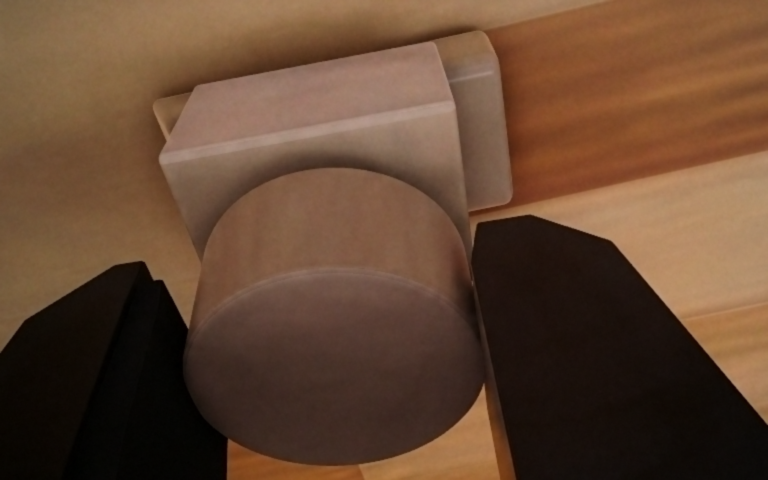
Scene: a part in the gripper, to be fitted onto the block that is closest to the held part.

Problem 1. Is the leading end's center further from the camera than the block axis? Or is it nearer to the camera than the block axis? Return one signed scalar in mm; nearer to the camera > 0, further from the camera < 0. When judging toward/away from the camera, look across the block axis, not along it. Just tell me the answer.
-1
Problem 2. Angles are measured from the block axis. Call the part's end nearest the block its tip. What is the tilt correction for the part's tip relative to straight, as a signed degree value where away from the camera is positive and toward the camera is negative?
+3°
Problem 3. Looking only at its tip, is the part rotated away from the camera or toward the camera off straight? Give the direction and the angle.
Toward the camera, 3°
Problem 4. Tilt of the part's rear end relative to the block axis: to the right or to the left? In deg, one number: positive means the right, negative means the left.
-1
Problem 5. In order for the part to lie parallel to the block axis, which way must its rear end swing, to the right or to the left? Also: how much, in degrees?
1° right
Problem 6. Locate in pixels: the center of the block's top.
[335, 250]
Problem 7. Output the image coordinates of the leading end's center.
[336, 272]
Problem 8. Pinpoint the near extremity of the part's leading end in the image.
[333, 164]
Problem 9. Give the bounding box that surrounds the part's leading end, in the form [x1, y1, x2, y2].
[203, 165, 465, 358]
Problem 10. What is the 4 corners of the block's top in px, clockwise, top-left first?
[153, 157], [457, 100], [483, 326], [240, 368]
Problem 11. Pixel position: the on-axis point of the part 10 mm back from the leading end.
[336, 344]
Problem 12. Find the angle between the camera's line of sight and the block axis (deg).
37
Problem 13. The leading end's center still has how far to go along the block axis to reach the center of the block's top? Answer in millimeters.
3 mm
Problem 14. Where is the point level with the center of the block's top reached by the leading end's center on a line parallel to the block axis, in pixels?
[335, 255]
